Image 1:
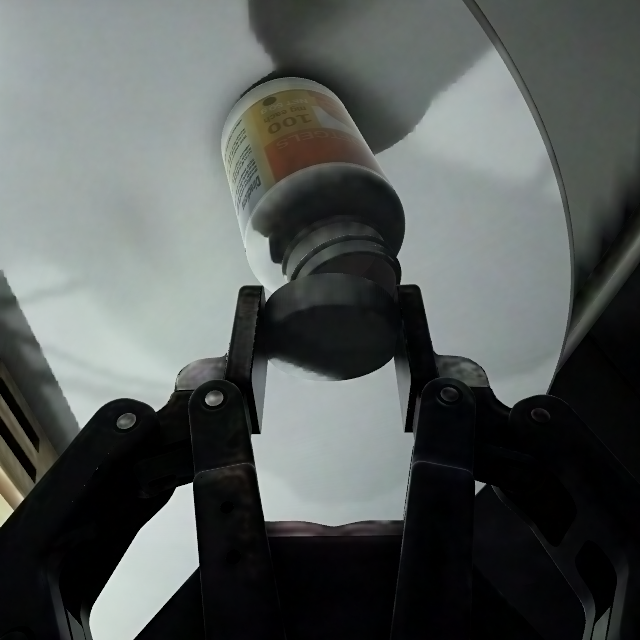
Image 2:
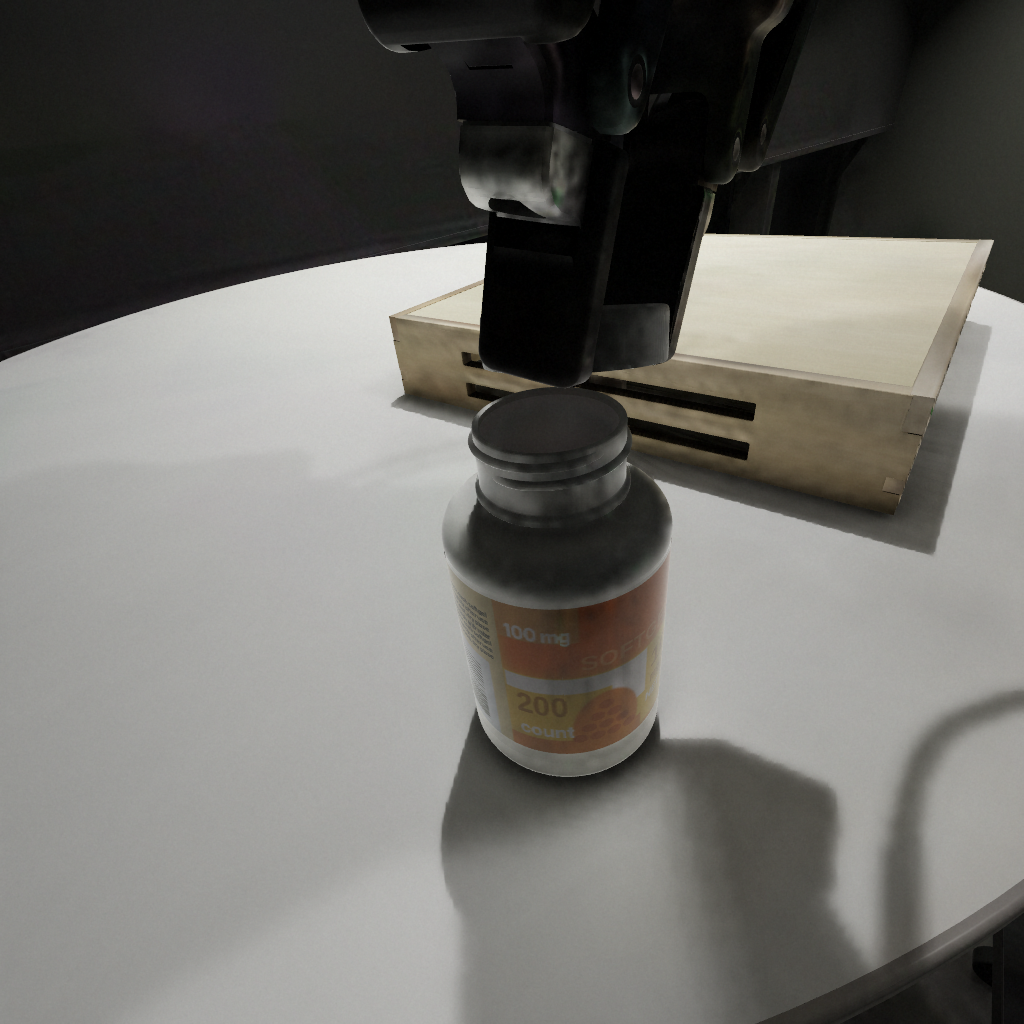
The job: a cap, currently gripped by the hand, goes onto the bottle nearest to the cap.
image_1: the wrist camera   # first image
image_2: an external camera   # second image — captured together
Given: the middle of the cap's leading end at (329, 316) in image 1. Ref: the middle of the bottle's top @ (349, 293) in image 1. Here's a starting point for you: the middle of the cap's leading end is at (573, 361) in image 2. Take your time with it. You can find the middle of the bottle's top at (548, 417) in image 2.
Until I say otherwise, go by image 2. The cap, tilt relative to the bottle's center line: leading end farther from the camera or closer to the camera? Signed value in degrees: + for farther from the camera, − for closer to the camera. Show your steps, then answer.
If it were straight, the cap would be seen about 69° from end-on
It's seen about 84° from end-on
Its back end leans 84 - 69 = 15° farther from the camera, so its leading end points closer to the camera
So: -15
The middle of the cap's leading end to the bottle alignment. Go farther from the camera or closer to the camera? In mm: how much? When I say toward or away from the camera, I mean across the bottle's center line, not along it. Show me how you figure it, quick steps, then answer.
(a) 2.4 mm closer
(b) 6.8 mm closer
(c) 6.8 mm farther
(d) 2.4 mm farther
Image 2: leading end at (573, 361), bottle at (548, 417)
Image 1: leading end at (329, 316), bottle at (349, 293)
Let g be the gap along the axis, d the offset away from image 2's camera, and s the offset to the right in image 2
s ≈ 6.2 mm
In image 2 it looks 11.7 mm out along the axis: 0.9 g + 0.43 d - 0.01 s = 11.7
In image 1 it looks -8.1 mm across the axis (right is positive): -0.97 d - 0.25 s = -8.1
Solving: g = 9.8 mm, d = 6.8 mm
So: b
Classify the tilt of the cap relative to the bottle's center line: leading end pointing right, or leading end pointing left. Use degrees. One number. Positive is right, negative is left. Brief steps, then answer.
Leading end at (573, 361)
10 mm back along its center line: (572, 314)
If it were straight, that would be at (572, 316)
The difference has a component of 0.9 px right
At about 4.72 px/mm, that's 0.9 / 4.72 = 0.2 mm
Its back end leans asin(0.2 / 10) = 1° that way, so its leading end points left
So: -1
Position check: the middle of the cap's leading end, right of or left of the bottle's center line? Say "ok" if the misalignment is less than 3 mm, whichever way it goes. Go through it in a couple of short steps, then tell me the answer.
Leading end at (573, 361), bottle at (548, 417)
Gap along the axis ≈ 9.8 mm
Pushed straight on, it lands at (575, 402)
Its miss has a component of 27.6 px right
Scale that way ≈ 4.42 px/mm
Offset = 27.6 / 4.42 = 6.2 mm
So: right
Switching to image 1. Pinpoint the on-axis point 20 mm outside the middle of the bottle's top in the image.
(367, 339)
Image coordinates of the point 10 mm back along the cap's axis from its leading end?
(330, 344)
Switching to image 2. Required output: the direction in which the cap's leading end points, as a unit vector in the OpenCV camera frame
[0.06, 0.93, 0.35]
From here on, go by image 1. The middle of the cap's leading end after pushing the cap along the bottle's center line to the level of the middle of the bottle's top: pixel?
(321, 294)
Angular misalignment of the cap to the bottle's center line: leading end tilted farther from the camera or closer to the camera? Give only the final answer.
closer
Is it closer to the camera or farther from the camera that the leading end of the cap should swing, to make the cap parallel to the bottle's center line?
farther
